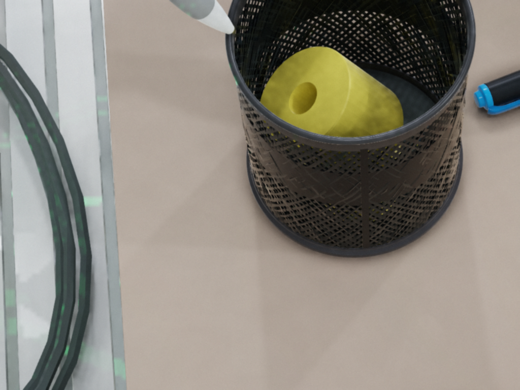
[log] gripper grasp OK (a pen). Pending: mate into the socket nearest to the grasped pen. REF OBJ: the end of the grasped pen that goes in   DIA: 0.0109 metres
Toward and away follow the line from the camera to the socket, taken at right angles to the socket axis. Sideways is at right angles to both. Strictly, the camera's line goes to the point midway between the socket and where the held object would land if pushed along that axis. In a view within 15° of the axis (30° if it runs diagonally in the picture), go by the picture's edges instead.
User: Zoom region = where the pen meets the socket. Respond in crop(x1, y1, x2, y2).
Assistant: crop(130, 0, 320, 190)
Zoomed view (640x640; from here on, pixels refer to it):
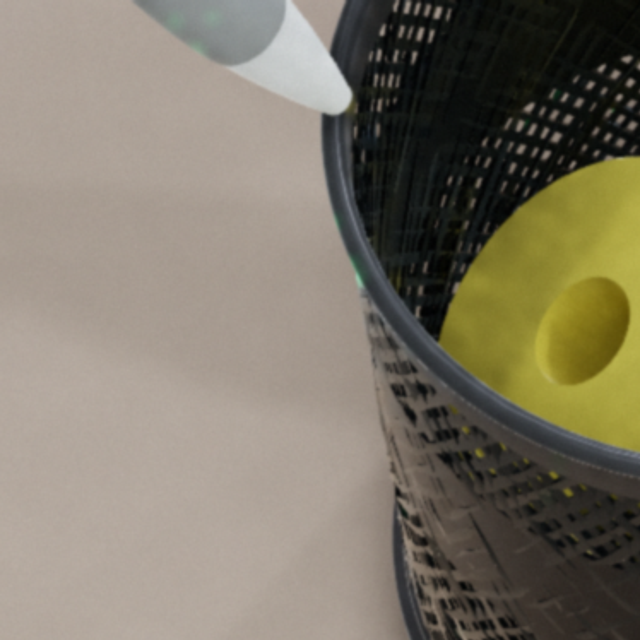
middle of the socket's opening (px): [582, 331]
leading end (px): [339, 101]
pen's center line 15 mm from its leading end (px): [250, 26]
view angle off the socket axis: 46°
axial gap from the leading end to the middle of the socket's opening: 41 mm
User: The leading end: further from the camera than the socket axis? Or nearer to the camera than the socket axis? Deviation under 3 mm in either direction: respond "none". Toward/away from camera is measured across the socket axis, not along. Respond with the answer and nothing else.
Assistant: further
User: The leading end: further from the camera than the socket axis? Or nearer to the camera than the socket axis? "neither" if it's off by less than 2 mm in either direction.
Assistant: further
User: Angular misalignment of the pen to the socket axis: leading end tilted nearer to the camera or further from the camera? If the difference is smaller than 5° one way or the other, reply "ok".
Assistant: ok
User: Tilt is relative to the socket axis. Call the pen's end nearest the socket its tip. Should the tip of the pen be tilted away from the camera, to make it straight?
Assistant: No
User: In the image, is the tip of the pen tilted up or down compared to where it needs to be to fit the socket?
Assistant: down
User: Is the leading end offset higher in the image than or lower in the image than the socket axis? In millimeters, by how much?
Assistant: higher, 5 mm
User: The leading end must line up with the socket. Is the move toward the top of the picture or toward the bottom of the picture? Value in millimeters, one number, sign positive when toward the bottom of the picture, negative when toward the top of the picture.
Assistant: 5
